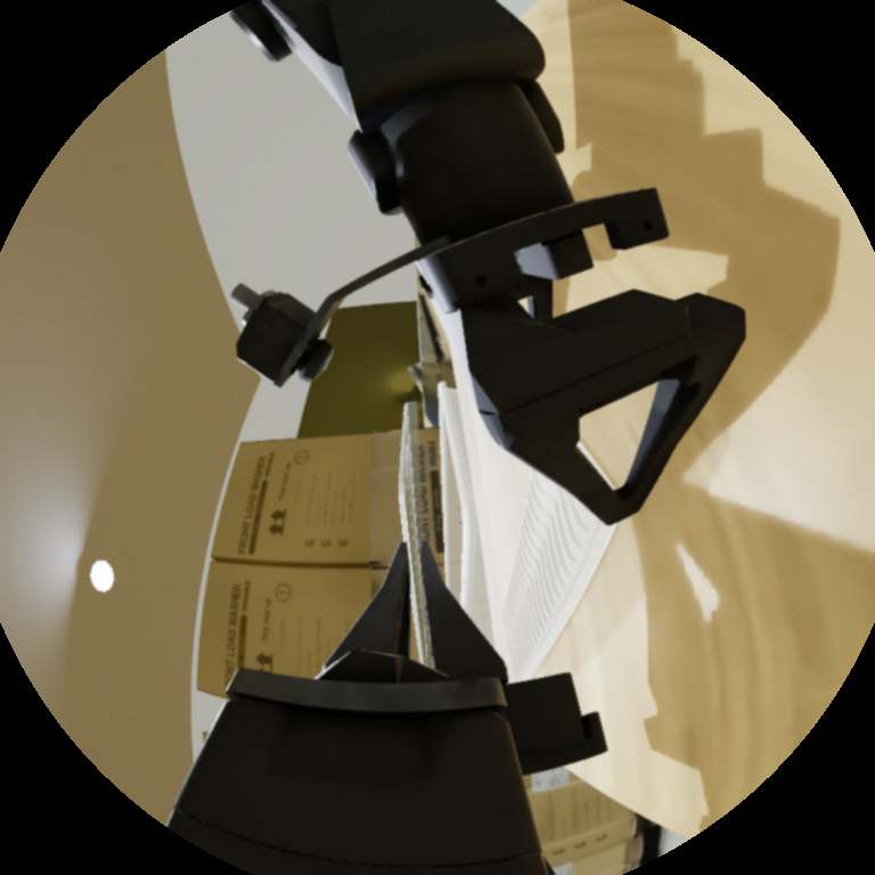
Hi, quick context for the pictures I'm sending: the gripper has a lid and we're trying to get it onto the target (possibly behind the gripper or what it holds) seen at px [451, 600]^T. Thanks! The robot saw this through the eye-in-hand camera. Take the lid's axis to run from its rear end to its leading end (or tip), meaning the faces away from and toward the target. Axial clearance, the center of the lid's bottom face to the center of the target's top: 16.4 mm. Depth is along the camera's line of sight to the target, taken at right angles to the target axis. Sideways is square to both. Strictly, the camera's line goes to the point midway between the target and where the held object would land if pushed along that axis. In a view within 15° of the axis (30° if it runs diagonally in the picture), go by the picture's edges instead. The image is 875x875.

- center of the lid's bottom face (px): (428, 595)
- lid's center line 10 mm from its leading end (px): (416, 596)
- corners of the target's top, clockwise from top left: (438, 377), (464, 517), (456, 710), (447, 619)
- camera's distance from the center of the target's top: 24.1 cm
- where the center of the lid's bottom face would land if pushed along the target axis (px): (448, 594)
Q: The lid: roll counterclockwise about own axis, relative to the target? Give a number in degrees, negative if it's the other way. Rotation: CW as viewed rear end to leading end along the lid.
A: 7
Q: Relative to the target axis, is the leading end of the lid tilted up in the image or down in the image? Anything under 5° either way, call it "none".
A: none
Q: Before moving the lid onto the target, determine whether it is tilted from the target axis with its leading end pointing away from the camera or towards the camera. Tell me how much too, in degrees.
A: away, 1°
